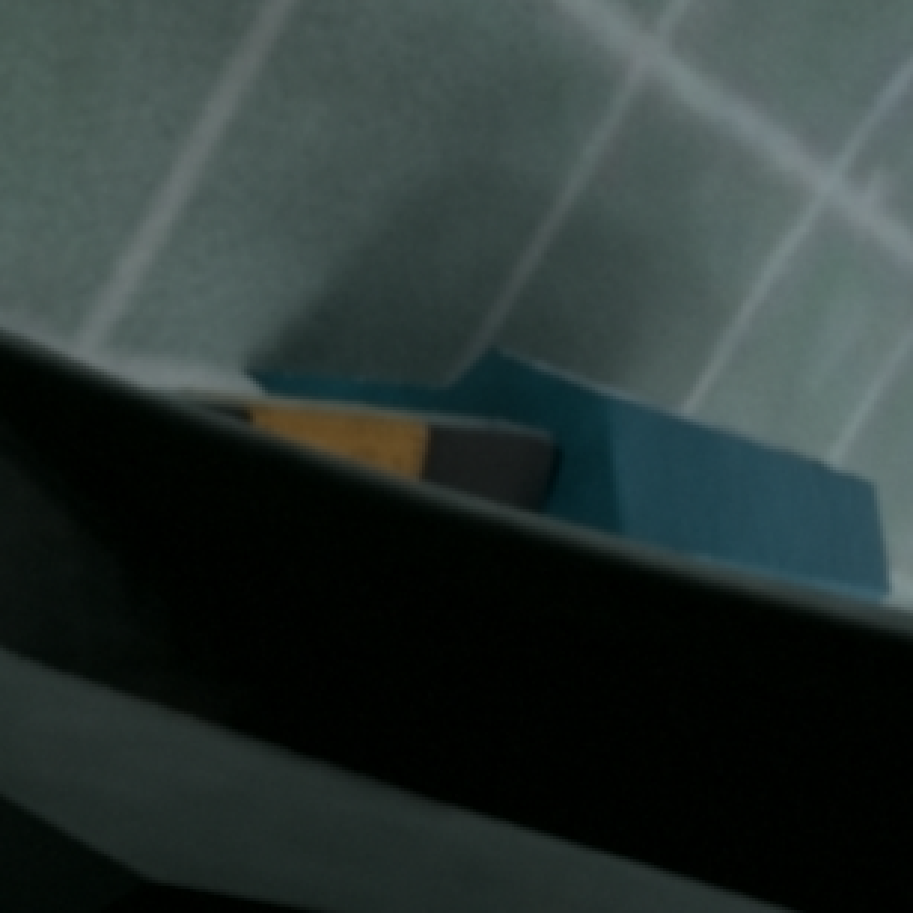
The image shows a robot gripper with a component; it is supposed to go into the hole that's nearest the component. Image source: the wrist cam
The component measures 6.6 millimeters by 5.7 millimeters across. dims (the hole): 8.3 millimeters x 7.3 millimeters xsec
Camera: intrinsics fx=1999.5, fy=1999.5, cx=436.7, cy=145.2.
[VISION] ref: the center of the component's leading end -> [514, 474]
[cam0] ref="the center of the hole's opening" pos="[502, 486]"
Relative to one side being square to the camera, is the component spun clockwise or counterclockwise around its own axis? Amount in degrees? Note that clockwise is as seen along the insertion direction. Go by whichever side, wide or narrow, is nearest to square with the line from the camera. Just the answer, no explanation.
Clockwise, 10 degrees

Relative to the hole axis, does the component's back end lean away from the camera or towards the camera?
Towards

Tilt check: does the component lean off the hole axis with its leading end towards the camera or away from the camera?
Away

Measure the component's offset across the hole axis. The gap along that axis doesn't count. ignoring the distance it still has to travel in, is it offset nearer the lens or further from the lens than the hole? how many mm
nearer the lens, 2.5 mm

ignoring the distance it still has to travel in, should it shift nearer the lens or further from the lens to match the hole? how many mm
further from the lens, 2.5 mm

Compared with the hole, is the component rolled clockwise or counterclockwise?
Counterclockwise

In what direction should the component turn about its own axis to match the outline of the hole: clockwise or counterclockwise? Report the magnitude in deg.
Clockwise, 8 degrees

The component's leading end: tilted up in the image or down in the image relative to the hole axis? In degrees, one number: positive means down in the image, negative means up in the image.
-5

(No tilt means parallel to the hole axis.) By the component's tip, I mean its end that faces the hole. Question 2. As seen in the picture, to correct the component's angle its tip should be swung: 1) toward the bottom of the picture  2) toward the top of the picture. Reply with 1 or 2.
1
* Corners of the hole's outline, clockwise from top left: [480, 411], [568, 448], [524, 564], [438, 523]
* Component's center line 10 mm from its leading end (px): [442, 470]
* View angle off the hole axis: 29 degrees
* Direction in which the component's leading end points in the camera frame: [0.48, 0.16, 0.86]
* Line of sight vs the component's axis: 26 degrees
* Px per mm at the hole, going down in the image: 14.8
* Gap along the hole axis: 3.4 mm
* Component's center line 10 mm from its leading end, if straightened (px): [439, 457]
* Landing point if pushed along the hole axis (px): [537, 479]
